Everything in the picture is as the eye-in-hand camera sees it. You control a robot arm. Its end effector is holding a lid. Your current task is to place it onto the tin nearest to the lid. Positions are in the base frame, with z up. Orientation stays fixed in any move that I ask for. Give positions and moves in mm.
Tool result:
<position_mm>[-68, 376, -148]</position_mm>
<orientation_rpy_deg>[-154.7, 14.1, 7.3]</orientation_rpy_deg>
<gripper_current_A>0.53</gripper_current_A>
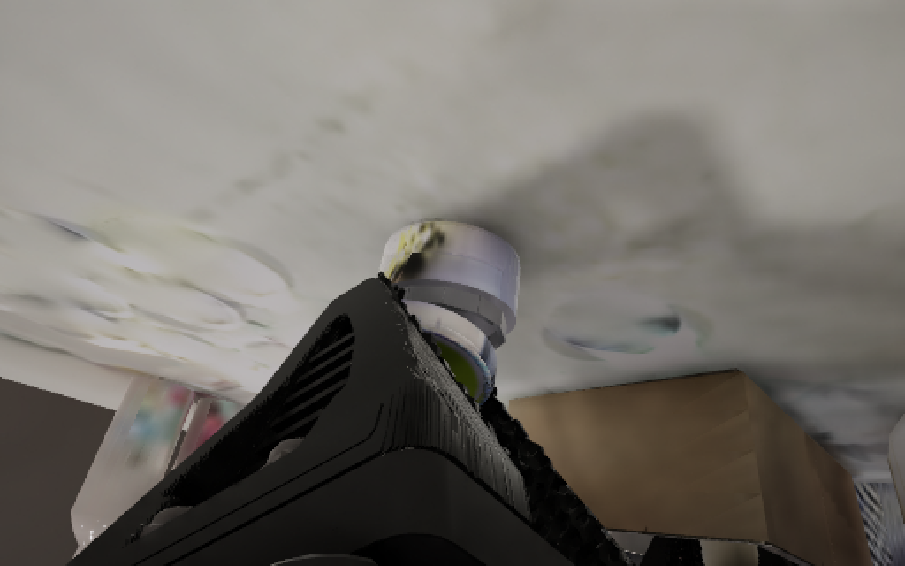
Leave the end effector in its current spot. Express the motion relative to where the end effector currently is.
[0, 0, 0]
